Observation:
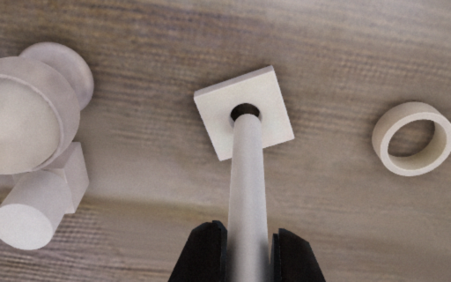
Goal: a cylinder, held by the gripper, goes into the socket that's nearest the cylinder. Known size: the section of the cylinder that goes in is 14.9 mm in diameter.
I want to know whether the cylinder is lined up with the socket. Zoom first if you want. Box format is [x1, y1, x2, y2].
[190, 70, 300, 180]
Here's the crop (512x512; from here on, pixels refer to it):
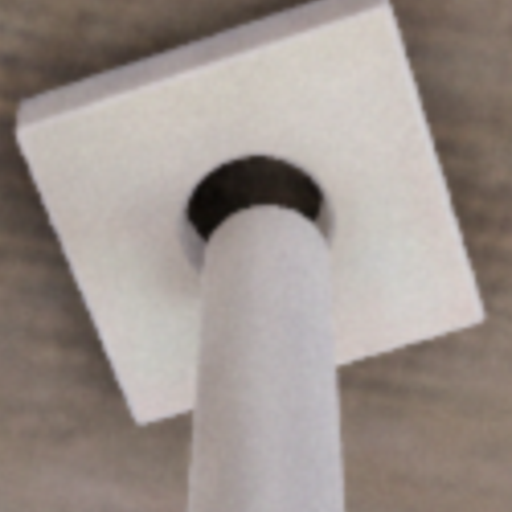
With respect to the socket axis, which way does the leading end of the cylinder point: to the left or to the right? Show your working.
Leading end at [266, 261]
30 mm back along its center line: [270, 393]
If it were straight, that would be at [281, 390]
The difference has a component of 12.2 px to the left
At about 9.62 px/mm, that's 12.2 / 9.62 = 1.3 mm
Its back end leans asin(1.3 / 30) = 2° that way, so its leading end points to the right
So: right
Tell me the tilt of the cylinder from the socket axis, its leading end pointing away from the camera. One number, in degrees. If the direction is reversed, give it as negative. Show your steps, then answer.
If it were straight, the cylinder would be seen about 27° from end-on
It's seen about 27° from end-on
Its back end leans 27 - 27 = 0°
So: 0
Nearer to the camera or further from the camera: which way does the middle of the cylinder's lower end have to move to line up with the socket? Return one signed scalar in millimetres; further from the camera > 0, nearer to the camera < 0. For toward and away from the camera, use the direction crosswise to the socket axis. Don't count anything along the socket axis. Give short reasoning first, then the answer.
Leading end at [266, 261], socket at [256, 224]
Gap along the axis ≈ 3.4 mm
Pushed straight in, it lands at [264, 249]
Its miss has a component of 25.2 px further from the camera
Scale that way ≈ 7.57 px/mm
Offset = 25.2 / 7.57 = 3.3 mm
So: -3.3
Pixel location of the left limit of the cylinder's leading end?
[203, 268]
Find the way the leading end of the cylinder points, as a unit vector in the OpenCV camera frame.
[0.03, -0.49, 0.87]
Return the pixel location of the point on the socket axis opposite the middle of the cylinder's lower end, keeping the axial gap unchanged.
[258, 237]
